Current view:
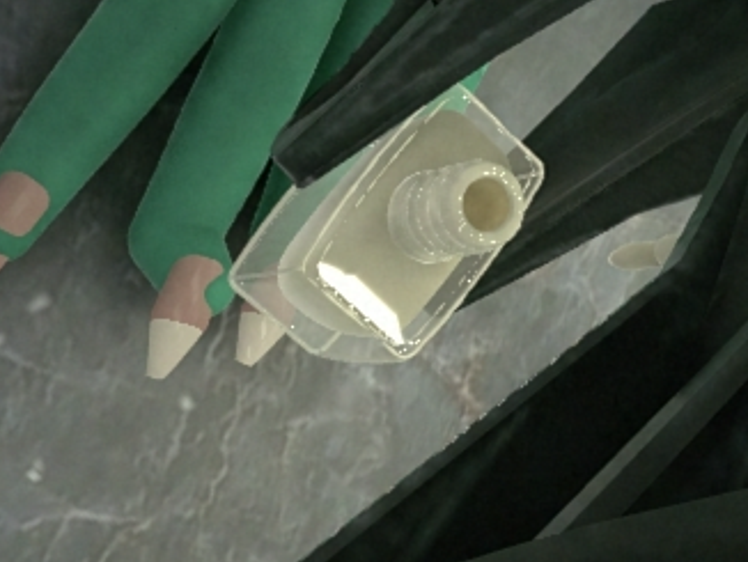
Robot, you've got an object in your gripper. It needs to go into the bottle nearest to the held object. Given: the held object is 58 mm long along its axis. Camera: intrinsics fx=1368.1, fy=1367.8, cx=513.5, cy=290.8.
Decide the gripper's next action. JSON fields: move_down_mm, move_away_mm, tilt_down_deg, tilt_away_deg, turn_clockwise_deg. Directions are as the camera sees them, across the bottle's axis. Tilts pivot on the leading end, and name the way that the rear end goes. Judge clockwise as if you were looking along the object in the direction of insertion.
{"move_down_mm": -9.2, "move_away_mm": -9.0, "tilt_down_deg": 0, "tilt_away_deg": 4, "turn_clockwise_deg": 0}
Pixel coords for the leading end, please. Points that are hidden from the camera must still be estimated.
(616, 258)
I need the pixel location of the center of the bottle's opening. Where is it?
(488, 204)
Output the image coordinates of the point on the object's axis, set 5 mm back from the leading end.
(640, 255)
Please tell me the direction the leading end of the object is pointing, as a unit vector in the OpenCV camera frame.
[-0.48, 0.05, 0.87]
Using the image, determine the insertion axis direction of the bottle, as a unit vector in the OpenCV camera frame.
[-0.54, 0.07, 0.84]
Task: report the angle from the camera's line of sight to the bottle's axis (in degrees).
33
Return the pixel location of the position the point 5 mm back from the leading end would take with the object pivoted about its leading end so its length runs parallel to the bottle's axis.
(643, 254)
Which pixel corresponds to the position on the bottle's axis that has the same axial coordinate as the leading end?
(541, 192)
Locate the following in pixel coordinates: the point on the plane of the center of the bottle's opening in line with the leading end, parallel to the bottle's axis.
(561, 266)
